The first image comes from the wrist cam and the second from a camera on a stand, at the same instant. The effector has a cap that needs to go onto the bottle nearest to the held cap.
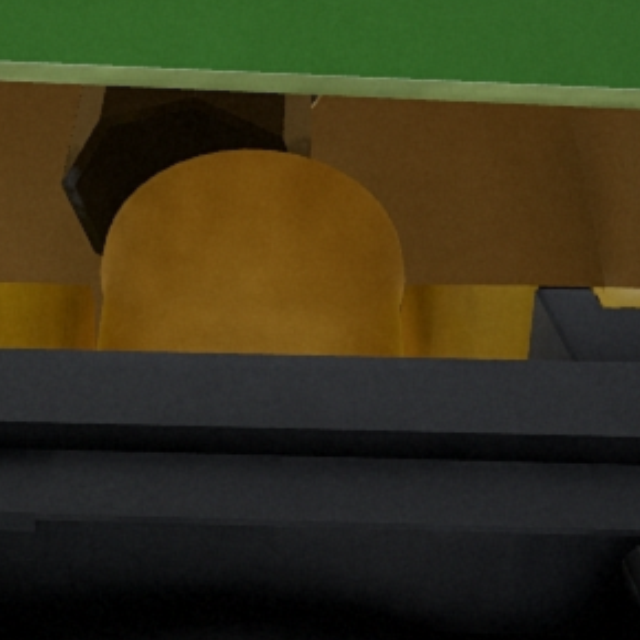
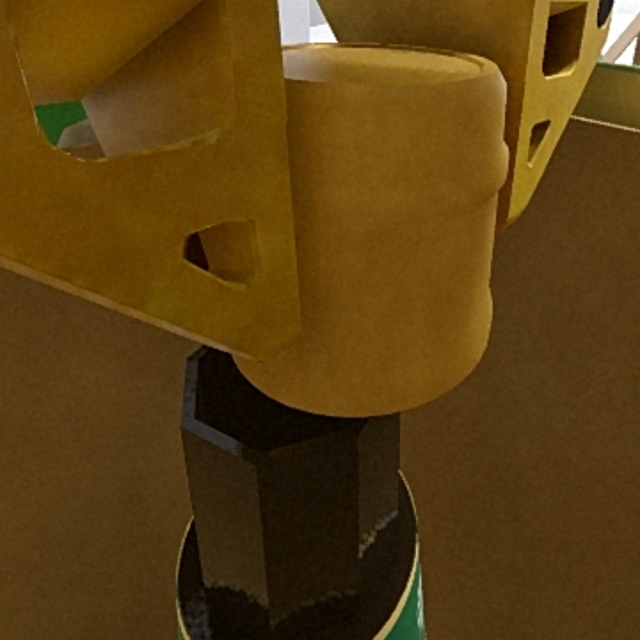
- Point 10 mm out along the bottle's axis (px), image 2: (290, 298)
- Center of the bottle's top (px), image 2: (293, 362)
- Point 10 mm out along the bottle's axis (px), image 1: (178, 256)
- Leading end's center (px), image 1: (252, 266)
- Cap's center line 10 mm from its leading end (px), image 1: (250, 329)
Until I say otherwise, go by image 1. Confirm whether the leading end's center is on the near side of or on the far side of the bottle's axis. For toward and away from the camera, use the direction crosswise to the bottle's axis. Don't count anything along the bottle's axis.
Far side
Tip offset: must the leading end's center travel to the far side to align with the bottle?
No
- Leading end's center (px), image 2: (362, 312)
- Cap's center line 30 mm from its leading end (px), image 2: (366, 91)
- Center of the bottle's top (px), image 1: (185, 197)
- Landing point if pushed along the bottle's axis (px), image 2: (362, 349)
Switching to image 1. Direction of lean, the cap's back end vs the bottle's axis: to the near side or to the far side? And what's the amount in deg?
Near side, 1°
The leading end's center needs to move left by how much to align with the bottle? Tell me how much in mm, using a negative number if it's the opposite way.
8.3
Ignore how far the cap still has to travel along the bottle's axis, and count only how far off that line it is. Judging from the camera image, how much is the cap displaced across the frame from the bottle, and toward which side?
8.3 mm toward the right
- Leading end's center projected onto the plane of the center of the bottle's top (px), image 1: (254, 230)
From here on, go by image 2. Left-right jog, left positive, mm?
9.2 mm
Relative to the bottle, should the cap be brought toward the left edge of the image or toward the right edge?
It should be brought toward the left edge.
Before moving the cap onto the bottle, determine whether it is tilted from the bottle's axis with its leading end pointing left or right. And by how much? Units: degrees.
Left, 1°
